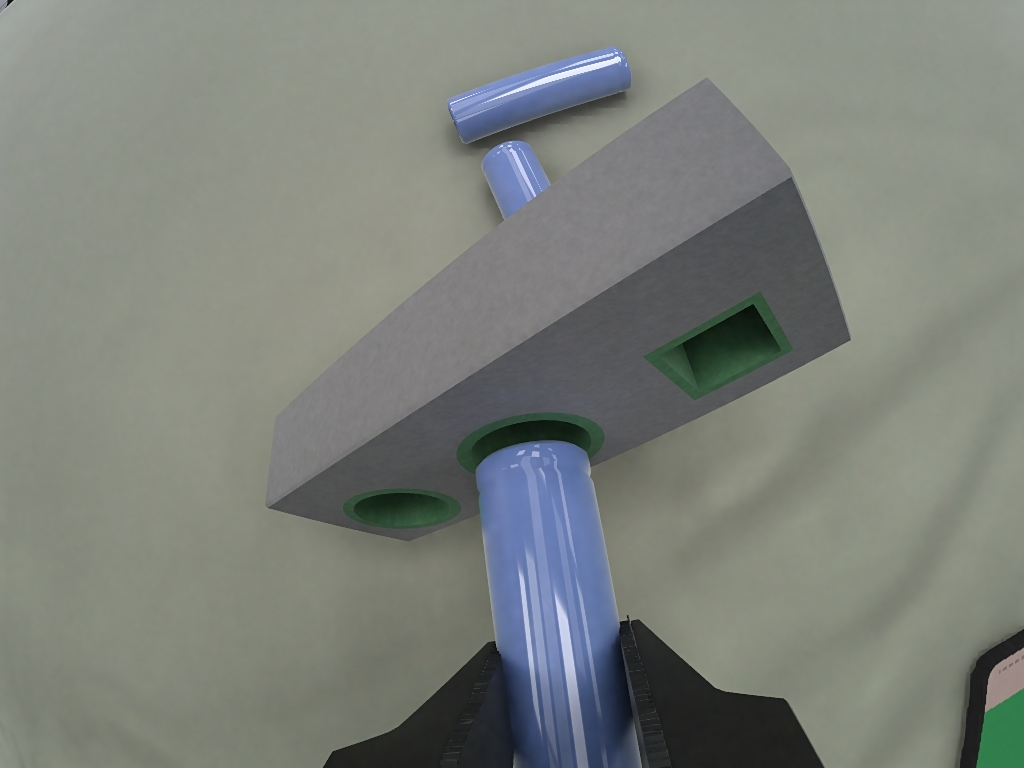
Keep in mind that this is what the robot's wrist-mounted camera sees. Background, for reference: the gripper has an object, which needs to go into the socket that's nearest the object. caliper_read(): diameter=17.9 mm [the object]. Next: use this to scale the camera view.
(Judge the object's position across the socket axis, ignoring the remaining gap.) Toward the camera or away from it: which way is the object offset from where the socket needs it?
Toward
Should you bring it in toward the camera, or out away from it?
Out away from it
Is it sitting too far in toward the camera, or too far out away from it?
Too far in toward the camera
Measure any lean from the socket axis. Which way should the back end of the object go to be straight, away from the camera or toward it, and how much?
Toward the camera, 4 degrees.
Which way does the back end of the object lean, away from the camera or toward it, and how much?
Away from the camera, 4 degrees.
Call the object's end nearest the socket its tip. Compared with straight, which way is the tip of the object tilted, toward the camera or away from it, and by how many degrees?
Toward the camera, 4°
